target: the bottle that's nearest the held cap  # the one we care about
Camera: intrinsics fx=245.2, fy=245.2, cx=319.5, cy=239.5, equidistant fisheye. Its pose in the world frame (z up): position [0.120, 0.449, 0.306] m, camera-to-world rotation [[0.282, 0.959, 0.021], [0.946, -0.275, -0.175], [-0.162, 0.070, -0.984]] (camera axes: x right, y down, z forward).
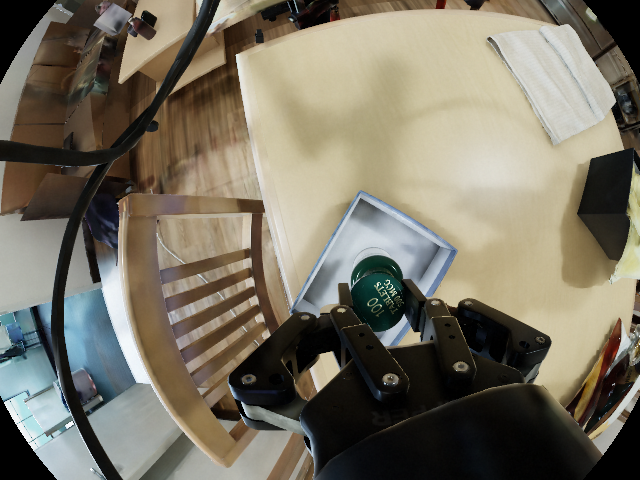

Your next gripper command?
Tilt the held cap's back end 9° left and 11° away from the camera, pivoting on its leading end. Move the held cap 5.9 mm right. Then slide it straight on.
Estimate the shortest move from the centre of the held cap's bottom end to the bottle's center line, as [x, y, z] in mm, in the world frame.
[0.6, 5.9, 0.0]
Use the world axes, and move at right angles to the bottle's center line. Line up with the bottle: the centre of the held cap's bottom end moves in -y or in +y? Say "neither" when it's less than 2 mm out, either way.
+y
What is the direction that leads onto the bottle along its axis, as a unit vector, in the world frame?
[0.00, 0.00, -1.00]
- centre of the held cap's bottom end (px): [374, 300]
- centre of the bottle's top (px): [379, 289]
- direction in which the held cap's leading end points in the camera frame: [0.05, 0.16, 0.99]
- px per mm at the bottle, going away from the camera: 1.1
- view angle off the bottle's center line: 16°
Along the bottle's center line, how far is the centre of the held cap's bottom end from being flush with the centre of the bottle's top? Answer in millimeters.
Can't tell exactly from this far: roughly 21 to 43 mm. A closer look would settle it.
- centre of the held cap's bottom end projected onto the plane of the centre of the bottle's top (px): [372, 290]
